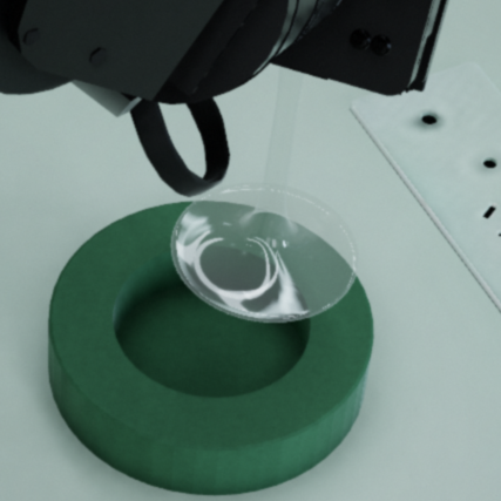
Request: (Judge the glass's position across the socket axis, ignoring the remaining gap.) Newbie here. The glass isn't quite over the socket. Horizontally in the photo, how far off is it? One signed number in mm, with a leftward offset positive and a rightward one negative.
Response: -16.7 mm
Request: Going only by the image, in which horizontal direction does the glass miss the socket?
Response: Rightward
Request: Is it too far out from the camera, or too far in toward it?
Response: Too far out from the camera, 2.0 mm.
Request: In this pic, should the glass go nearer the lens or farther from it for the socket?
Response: Nearer
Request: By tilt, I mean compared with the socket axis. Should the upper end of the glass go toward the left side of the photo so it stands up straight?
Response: Yes
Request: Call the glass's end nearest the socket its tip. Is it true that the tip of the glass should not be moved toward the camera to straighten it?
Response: Yes
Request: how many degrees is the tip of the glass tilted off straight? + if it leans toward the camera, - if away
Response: +2.7°
